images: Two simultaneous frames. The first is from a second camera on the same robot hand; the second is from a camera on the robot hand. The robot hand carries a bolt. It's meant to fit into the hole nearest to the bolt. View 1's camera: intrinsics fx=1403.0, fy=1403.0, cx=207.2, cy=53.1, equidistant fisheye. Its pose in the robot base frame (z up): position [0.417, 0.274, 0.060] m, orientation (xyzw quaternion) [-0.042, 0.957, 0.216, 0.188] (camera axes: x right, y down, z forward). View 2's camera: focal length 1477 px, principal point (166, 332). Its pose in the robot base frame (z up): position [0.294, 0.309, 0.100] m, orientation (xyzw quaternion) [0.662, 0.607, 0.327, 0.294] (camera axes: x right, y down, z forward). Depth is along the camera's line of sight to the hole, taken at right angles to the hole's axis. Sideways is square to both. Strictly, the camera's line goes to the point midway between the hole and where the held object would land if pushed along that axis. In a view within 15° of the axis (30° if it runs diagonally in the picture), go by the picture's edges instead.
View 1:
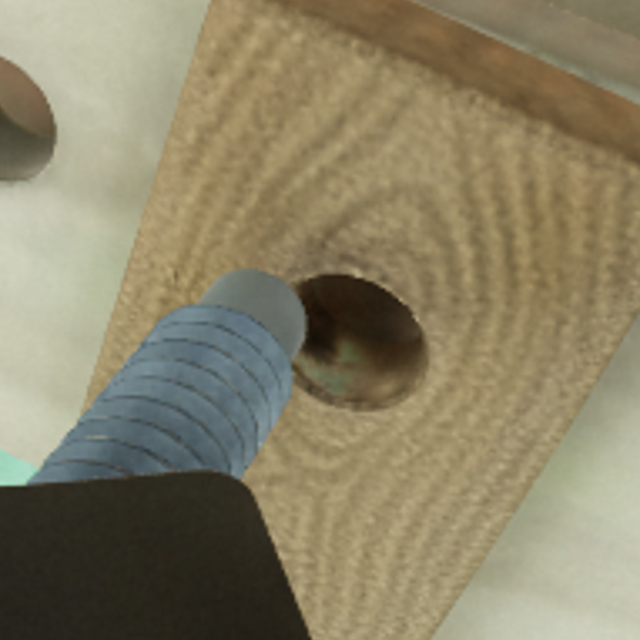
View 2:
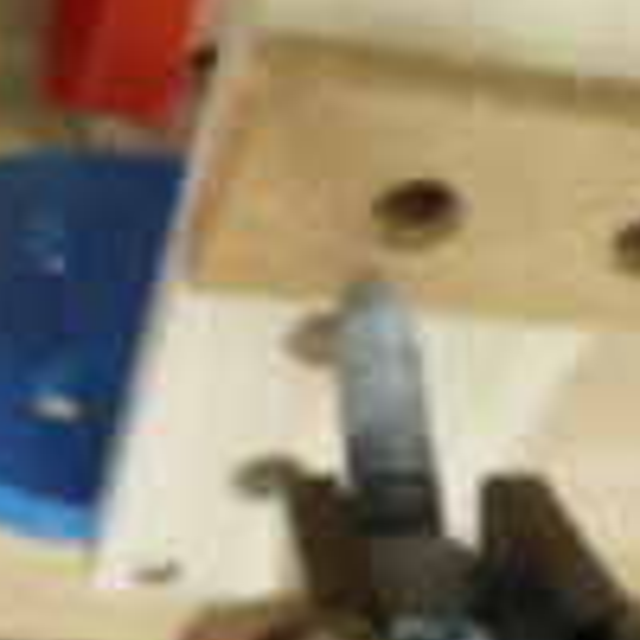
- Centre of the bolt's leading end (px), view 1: (258, 312)
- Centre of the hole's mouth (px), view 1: (347, 344)
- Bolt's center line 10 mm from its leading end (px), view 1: (210, 381)
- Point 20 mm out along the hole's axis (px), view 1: (263, 497)
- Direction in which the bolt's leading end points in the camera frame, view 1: [0.37, -0.34, 0.86]
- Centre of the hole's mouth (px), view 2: (414, 217)
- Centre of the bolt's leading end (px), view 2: (368, 290)
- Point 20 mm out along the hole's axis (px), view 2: (442, 335)
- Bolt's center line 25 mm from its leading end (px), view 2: (388, 448)
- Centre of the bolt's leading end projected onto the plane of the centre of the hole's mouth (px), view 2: (359, 247)
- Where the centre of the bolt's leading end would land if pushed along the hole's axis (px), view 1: (290, 261)
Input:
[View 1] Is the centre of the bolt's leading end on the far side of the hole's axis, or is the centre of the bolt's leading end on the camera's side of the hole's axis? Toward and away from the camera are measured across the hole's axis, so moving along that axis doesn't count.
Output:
Camera's side
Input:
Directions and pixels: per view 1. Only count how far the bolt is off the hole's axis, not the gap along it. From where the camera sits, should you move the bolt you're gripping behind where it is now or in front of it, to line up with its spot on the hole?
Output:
Behind
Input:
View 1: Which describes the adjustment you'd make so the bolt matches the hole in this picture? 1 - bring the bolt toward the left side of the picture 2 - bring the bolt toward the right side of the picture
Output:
2
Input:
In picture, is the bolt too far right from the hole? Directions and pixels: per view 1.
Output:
No
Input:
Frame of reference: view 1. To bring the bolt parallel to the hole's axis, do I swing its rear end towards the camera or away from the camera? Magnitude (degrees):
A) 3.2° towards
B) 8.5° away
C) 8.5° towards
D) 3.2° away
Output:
D
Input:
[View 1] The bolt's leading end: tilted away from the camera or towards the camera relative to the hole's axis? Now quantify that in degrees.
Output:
3.2° away
